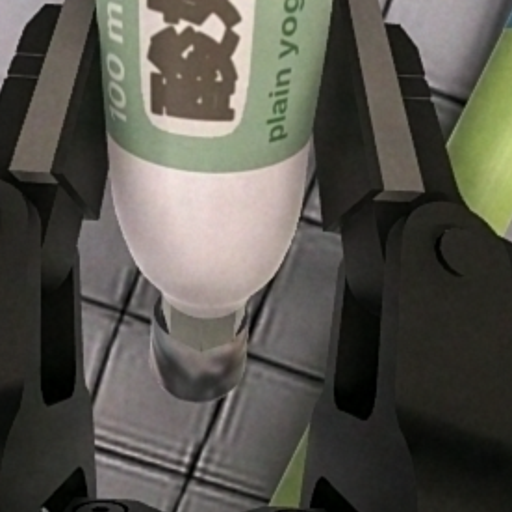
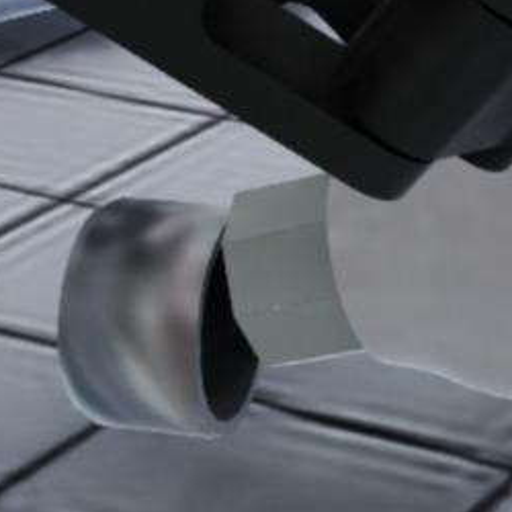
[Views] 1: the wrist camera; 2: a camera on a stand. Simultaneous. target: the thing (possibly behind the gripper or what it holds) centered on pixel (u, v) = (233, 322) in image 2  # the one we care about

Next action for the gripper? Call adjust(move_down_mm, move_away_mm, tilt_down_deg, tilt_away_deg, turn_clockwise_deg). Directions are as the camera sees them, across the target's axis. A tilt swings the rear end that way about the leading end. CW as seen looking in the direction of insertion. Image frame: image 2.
adjust(4.9, 2.9, 15, 7, 0)
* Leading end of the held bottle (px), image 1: (203, 311)
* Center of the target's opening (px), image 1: (201, 310)
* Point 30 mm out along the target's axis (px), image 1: (207, 199)
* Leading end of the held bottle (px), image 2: (262, 279)
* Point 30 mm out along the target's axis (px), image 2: (504, 350)
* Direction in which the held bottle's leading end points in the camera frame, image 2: [-0.91, 0.19, 0.36]
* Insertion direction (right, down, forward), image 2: [-0.96, -0.08, 0.27]
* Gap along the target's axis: 0.0038 m
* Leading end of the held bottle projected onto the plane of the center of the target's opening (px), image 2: (229, 276)
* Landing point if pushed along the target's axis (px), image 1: (202, 325)
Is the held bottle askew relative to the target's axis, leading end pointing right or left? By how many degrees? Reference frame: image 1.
Right, 1°
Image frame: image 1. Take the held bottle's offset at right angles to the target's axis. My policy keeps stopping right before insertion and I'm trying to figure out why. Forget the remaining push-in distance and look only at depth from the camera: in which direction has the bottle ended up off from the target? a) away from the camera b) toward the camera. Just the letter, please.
b
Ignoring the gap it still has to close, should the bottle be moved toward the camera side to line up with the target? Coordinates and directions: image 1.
No
